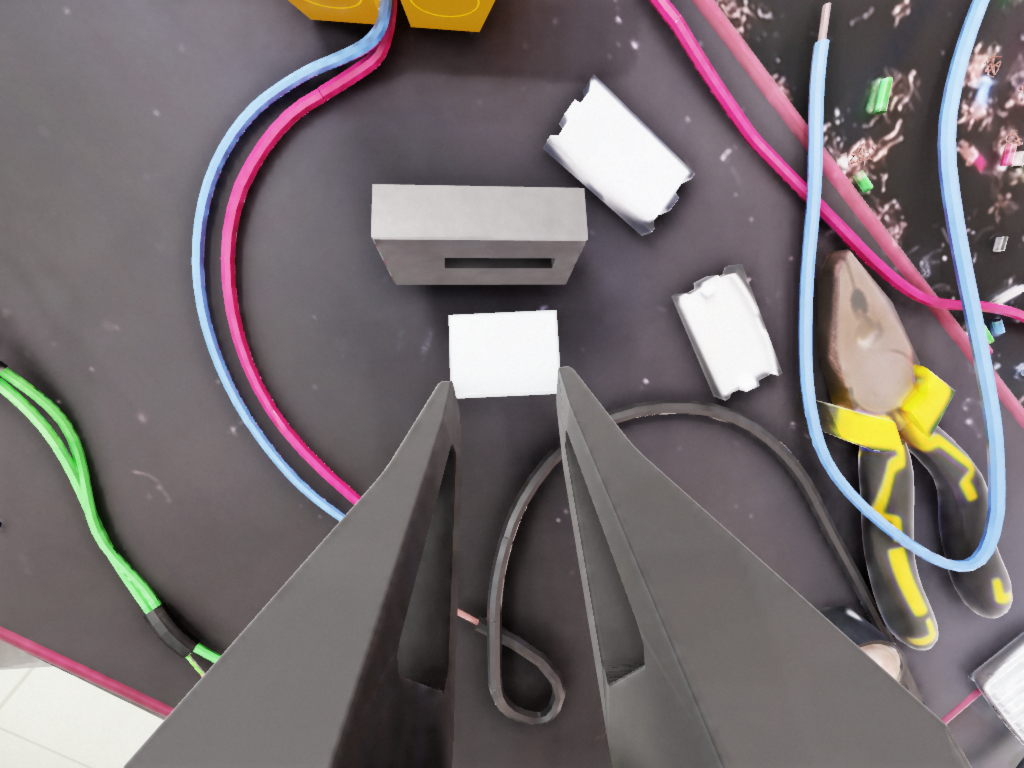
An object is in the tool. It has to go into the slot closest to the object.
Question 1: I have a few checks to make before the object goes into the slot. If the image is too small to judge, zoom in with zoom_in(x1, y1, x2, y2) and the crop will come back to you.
zoom_in(330, 160, 610, 440)
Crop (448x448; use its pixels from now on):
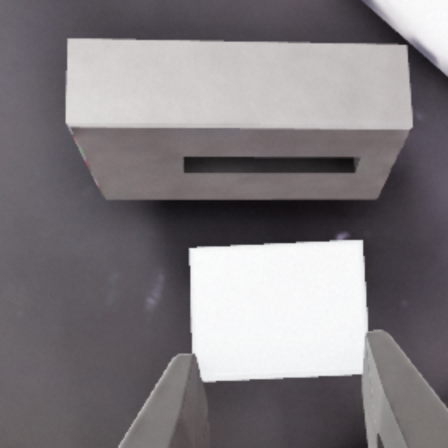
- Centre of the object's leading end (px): (276, 246)
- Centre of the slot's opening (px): (271, 165)
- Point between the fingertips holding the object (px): (281, 369)
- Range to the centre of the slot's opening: 11.8 cm
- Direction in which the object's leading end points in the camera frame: [-0.05, -0.99, 0.14]
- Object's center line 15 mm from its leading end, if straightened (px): (279, 337)
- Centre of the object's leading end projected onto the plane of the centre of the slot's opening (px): (272, 145)
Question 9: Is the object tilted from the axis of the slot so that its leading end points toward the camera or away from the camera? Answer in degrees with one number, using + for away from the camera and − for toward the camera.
-2
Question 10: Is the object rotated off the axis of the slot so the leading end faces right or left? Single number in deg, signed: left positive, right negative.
1
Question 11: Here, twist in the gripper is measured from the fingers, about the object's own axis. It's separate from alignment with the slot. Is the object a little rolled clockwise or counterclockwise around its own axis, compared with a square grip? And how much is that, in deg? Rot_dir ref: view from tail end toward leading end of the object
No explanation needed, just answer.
0°
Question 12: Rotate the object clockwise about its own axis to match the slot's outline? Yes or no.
Yes
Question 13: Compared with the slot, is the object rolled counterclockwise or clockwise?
Counterclockwise
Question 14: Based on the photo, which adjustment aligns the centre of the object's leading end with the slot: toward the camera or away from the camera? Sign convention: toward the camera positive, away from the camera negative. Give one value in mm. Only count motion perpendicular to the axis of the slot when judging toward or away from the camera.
-6.8
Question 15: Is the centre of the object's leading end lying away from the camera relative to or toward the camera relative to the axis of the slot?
Toward
